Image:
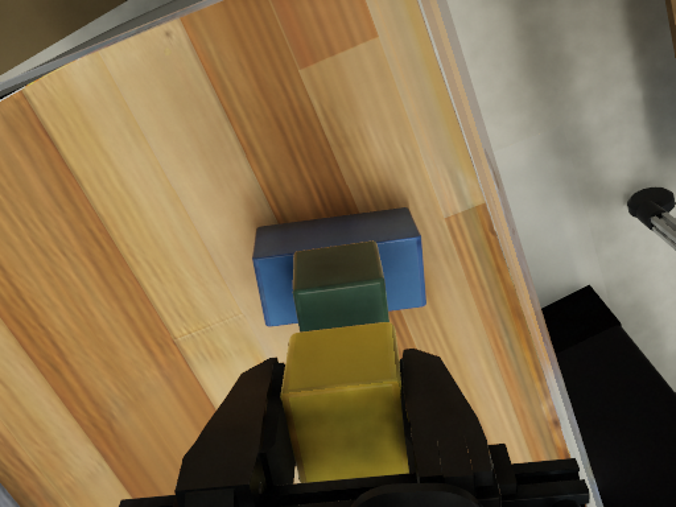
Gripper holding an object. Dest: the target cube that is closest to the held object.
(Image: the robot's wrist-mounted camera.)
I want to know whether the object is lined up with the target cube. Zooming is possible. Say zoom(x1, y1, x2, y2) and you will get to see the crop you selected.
zoom(200, 200, 480, 480)
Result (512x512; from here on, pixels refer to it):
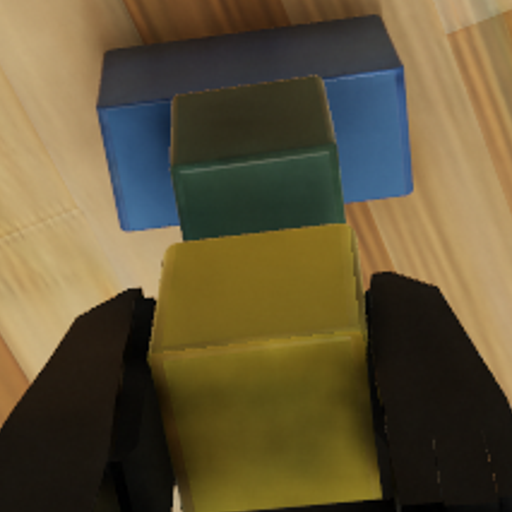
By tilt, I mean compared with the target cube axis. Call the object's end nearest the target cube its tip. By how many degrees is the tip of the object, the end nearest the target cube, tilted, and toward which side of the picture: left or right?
4° to the right
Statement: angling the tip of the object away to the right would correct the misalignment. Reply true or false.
false
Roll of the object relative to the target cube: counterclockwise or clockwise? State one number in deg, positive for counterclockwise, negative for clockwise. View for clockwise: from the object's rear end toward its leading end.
1
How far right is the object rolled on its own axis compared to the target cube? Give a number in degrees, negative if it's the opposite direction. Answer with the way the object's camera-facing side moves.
-1
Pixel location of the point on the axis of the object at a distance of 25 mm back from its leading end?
[270, 413]
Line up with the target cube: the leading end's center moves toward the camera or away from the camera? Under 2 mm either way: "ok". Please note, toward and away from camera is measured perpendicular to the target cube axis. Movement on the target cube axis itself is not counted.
ok
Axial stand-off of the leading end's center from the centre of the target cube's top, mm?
23.7 mm
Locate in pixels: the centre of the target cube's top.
[264, 231]
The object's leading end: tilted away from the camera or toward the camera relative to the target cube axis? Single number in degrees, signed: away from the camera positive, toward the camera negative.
1
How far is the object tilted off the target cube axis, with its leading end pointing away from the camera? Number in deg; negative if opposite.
1
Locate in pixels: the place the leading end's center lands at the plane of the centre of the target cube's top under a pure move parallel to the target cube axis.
[263, 233]
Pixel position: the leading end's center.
[271, 311]
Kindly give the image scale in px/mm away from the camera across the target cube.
4.9
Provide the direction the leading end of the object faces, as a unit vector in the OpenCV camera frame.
[0.02, -0.41, 0.91]
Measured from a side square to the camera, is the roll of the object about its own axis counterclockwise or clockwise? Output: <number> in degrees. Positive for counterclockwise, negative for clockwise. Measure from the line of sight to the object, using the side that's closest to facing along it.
9
